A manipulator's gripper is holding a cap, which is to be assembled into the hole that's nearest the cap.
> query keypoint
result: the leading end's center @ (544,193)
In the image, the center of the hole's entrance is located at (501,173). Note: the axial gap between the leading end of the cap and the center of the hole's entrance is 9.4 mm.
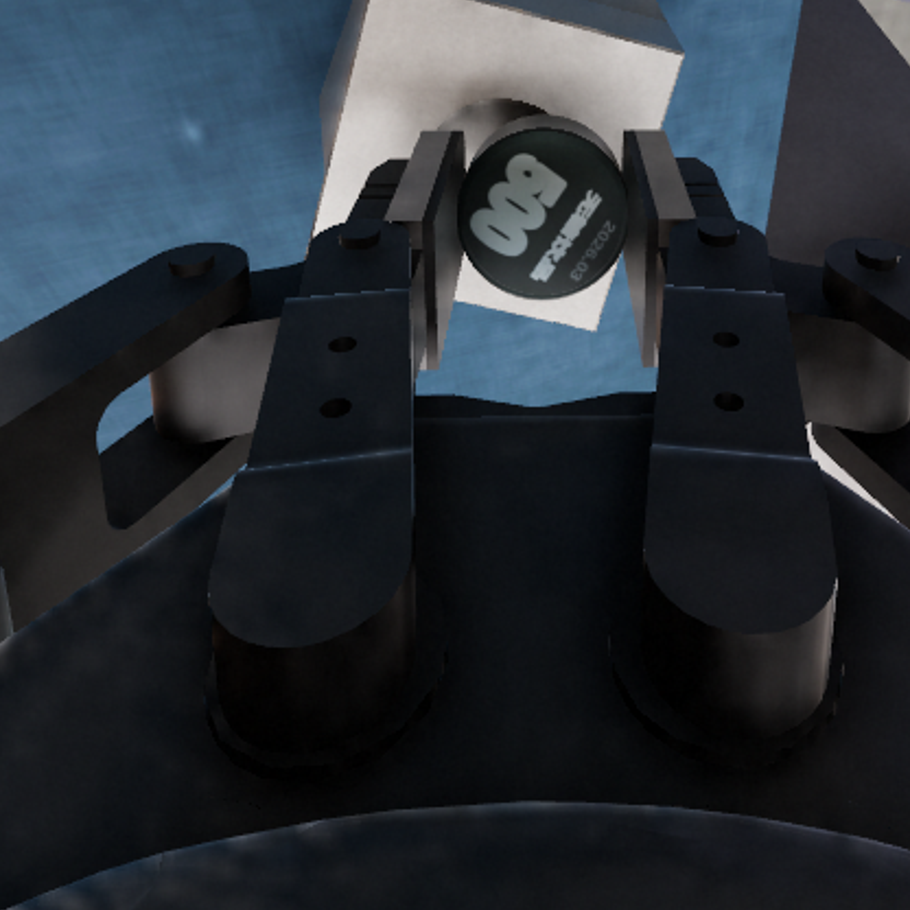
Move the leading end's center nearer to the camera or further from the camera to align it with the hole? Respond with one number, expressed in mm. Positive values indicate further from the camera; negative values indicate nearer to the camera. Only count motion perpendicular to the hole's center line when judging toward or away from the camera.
0

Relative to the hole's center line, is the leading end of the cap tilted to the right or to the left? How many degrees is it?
right, 2 deg

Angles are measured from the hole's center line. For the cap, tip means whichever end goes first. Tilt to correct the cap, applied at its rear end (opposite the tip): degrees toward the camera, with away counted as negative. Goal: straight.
-11°

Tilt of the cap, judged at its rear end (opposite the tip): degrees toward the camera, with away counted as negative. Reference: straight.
11°
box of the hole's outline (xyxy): [422, 98, 579, 244]
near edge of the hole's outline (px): (502,98)
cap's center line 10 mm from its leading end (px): (543,207)
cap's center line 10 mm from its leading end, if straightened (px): (545,219)
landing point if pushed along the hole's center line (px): (543,171)
